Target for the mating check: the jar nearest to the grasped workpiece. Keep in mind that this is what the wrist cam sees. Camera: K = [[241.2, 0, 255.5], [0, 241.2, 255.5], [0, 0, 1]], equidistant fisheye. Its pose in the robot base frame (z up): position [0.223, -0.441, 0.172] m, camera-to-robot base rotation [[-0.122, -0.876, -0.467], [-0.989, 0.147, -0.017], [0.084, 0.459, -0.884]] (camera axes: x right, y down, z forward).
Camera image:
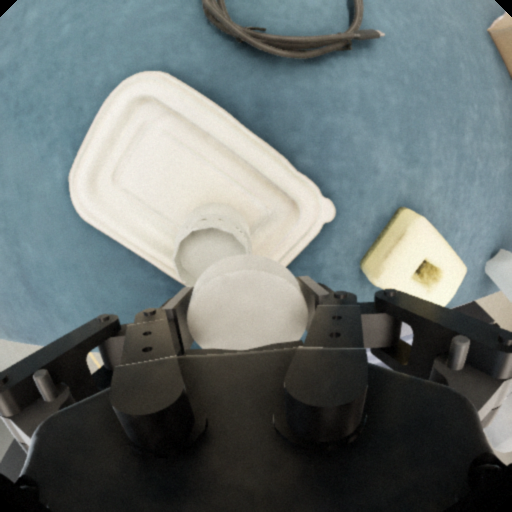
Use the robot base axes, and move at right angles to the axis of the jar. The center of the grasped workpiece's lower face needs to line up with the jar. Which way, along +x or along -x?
+x

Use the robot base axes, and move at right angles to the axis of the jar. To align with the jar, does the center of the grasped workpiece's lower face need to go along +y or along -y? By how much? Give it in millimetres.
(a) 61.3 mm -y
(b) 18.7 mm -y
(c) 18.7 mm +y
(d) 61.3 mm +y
c

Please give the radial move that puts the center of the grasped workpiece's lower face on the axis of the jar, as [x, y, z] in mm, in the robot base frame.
[8.0, 18.7, 0.0]

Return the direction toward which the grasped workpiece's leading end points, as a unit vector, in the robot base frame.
[-0.04, -0.01, -1.00]

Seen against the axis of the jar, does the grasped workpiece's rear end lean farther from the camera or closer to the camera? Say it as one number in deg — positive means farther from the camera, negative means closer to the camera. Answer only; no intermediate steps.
-2

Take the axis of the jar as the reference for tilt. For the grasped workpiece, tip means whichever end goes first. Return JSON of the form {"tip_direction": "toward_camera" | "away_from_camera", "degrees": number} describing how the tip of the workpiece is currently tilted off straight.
{"tip_direction": "away_from_camera", "degrees": 2}

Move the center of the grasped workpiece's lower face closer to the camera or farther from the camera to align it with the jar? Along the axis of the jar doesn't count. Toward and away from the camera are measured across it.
Closer
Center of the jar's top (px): (210, 262)
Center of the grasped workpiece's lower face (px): (246, 303)
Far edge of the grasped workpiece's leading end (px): (243, 342)
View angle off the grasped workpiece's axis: 36°
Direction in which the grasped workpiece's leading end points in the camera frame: [-0.06, -0.42, 0.90]
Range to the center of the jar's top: 14.4 cm
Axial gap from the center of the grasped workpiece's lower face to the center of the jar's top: 32.9 mm
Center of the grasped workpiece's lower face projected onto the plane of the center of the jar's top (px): (244, 269)
